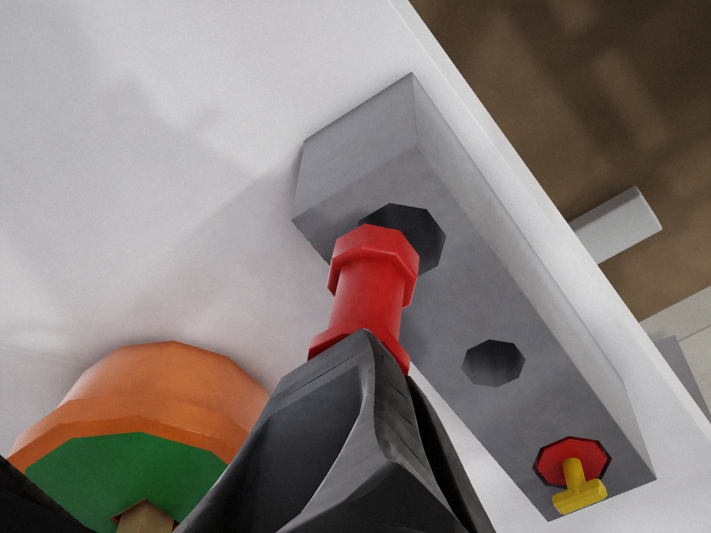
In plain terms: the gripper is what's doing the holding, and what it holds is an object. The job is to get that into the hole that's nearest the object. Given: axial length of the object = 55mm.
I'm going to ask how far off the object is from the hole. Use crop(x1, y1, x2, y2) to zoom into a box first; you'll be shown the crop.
crop(210, 110, 490, 390)
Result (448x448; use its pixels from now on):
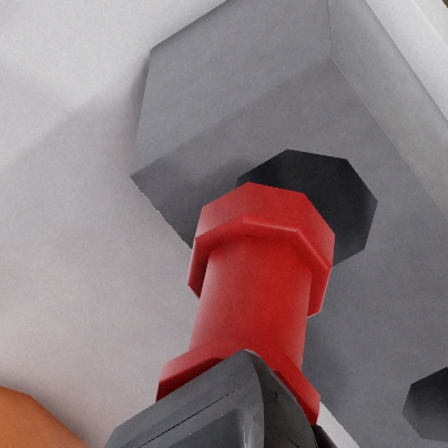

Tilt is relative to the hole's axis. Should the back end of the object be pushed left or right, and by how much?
Right, 5°

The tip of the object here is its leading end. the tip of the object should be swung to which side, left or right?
left

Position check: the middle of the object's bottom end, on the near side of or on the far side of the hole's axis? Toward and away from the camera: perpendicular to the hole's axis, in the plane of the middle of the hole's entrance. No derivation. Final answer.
Near side

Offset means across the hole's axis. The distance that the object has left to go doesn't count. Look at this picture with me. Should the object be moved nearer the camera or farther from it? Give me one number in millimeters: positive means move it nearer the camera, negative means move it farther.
-3.7 mm

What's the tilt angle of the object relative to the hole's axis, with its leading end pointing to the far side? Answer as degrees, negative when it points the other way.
1
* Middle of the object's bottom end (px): (264,239)
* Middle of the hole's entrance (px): (301,214)
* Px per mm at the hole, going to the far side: 5.5
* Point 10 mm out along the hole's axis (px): (302,251)
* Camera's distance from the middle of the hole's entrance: 20.2 cm
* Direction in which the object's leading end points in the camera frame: [0.11, -0.55, 0.83]
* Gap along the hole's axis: 12.5 mm
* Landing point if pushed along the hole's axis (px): (265,193)
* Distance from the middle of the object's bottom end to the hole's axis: 6.7 mm
